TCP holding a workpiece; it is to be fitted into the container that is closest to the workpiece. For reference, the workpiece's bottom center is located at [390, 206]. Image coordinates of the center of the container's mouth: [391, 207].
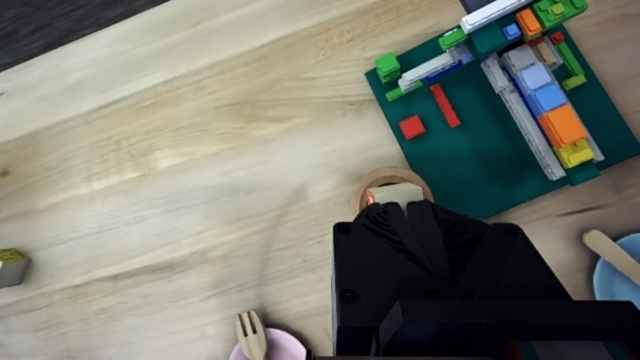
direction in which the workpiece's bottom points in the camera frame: [-0.01, -0.09, 1.00]
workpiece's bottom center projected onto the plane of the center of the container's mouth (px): [391, 207]
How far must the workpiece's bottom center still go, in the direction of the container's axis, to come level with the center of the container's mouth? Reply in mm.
Can't tell exactly from nearly end-on: about 5 to 31 mm. A side view would help.
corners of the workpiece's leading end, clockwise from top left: [365, 189], [410, 182], [415, 223], [371, 230]
